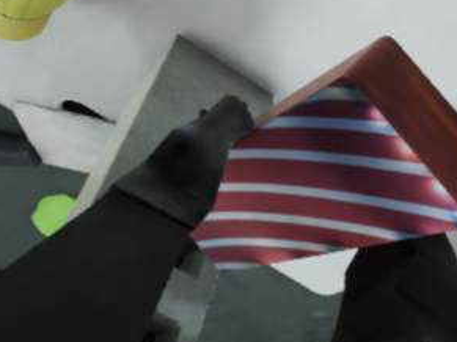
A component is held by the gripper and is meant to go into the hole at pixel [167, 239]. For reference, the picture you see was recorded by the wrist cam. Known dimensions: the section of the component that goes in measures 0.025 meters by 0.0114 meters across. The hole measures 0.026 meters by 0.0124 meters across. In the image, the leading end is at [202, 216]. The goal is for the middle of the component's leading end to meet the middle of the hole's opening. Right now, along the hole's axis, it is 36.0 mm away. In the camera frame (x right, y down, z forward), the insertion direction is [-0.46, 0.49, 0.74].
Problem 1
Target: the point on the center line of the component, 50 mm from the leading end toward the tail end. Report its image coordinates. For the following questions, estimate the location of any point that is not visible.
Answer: [320, 169]
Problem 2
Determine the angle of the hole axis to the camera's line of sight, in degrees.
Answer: 30 degrees
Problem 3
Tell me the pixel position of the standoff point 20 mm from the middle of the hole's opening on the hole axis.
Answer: [198, 218]
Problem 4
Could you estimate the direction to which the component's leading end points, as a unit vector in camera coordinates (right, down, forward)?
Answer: [-0.38, 0.38, 0.85]
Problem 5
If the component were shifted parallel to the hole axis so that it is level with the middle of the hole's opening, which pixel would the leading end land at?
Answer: [143, 255]
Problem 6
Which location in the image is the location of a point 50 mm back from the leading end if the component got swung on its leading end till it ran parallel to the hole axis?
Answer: [335, 130]
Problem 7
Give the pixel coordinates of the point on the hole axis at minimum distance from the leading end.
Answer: [228, 199]
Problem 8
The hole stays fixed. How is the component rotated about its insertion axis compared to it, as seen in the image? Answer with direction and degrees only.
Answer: clockwise 22 degrees
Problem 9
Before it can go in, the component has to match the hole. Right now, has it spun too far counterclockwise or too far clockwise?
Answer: clockwise
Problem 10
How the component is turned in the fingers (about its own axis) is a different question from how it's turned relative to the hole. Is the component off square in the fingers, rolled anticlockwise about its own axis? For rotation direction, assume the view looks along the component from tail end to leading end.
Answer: no
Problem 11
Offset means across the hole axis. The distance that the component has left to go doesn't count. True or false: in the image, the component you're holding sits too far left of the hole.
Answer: True
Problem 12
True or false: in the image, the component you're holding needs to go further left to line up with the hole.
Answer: False
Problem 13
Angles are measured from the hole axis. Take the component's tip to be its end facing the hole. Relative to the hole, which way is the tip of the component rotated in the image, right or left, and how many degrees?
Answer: Right, 5 degrees
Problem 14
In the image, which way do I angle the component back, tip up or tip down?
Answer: Tip down
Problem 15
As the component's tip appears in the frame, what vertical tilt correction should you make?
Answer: Tip tilted down
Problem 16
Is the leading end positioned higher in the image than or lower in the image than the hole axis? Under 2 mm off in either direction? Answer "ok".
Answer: lower
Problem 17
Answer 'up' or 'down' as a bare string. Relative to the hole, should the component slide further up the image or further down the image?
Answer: up
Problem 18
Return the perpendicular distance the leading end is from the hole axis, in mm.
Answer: 9.3 mm
